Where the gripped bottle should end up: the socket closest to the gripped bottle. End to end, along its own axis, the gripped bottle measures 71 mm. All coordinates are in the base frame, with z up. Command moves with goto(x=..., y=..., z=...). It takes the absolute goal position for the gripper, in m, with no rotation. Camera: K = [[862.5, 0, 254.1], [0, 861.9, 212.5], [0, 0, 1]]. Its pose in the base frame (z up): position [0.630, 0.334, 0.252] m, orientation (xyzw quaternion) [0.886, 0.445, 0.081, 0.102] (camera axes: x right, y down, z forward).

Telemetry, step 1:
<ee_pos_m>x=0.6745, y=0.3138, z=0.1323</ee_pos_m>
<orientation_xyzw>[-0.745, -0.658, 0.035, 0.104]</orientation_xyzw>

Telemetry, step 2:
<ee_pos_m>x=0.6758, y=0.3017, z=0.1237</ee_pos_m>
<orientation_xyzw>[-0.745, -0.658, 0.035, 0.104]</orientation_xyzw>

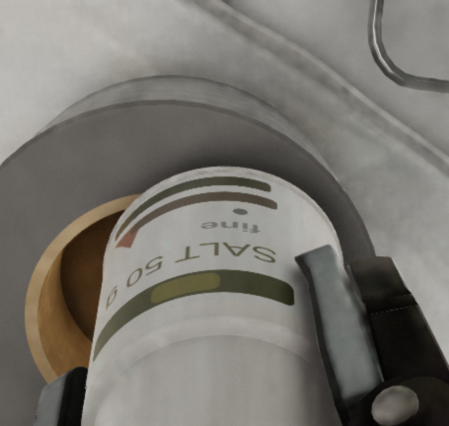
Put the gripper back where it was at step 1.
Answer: goto(x=0.6745, y=0.3138, z=0.1323)
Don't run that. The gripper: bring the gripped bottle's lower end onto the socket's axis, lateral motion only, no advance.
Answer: goto(x=0.6784, y=0.2851, z=0.1237)
